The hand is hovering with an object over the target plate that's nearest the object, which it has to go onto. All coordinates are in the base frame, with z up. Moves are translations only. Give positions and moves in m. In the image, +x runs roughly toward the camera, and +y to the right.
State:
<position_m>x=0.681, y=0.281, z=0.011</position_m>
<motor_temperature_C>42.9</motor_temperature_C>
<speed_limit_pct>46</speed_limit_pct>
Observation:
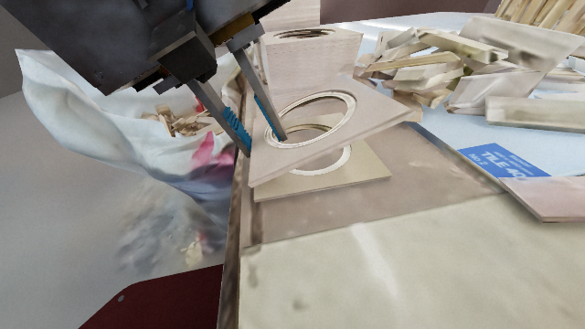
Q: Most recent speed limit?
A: 46%

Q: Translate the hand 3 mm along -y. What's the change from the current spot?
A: x=0.000, y=-0.003, z=0.000
